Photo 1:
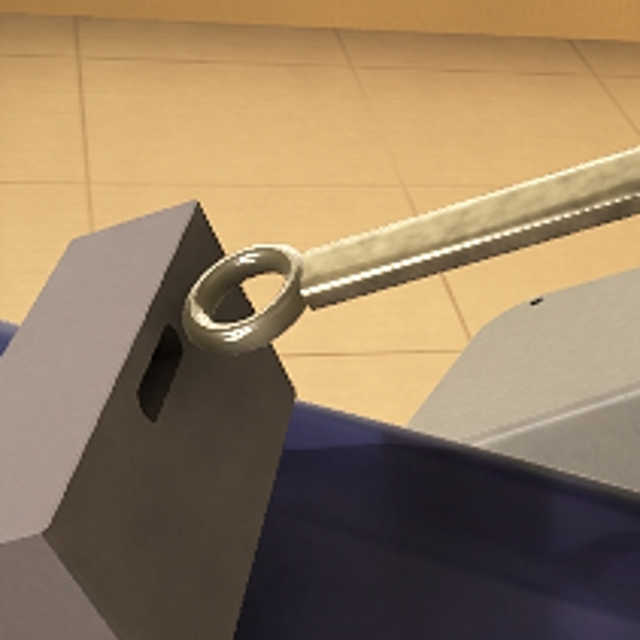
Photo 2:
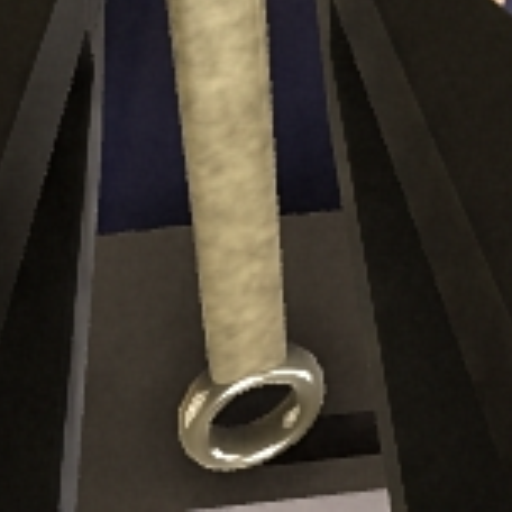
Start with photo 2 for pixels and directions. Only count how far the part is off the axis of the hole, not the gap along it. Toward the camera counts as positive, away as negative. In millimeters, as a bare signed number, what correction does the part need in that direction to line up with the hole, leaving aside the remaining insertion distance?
-1.9

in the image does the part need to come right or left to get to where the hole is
right

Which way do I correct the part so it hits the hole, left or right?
right

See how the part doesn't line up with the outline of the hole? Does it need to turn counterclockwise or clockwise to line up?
clockwise

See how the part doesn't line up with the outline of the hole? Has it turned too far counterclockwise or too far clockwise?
counterclockwise

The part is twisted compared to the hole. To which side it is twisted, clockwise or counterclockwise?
Counterclockwise
